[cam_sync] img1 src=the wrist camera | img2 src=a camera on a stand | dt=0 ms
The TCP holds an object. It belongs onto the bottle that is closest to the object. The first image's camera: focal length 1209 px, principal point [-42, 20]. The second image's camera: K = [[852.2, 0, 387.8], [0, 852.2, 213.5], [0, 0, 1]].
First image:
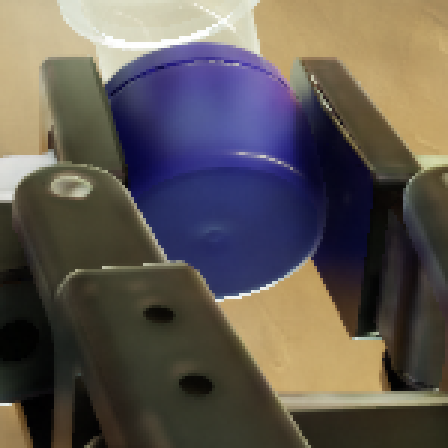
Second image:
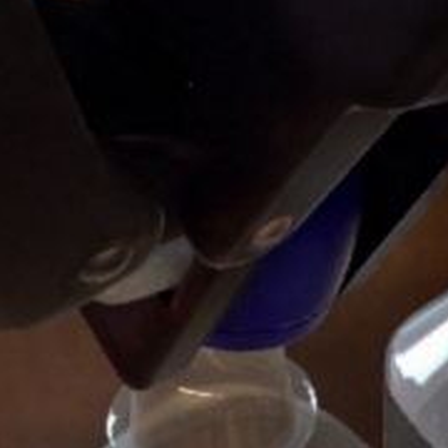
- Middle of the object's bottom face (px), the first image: [189, 115]
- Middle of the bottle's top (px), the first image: [185, 85]
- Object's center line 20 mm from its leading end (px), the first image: [212, 226]
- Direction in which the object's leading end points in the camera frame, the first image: [0.00, -0.64, 0.77]
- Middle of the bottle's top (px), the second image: [203, 318]
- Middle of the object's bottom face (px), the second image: [233, 281]
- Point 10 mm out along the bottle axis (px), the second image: [196, 262]
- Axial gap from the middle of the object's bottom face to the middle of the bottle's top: 9 mm
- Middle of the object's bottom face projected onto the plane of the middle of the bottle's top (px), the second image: [237, 329]
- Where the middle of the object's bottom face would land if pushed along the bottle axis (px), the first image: [178, 63]
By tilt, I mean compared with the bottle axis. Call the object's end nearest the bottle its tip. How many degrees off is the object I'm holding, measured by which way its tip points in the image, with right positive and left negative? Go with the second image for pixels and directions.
-11°
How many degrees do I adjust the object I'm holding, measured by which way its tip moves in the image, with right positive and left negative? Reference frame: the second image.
11°
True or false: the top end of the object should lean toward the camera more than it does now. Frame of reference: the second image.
False
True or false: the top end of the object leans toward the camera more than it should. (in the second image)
True
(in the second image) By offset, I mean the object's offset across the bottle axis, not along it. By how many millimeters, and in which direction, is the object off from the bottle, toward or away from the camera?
4 mm toward the camera
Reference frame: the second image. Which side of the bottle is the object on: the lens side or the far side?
the lens side
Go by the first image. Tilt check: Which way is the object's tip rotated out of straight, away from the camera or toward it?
The tip is rotated 14° away from the camera.
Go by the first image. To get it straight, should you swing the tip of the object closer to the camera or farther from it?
closer
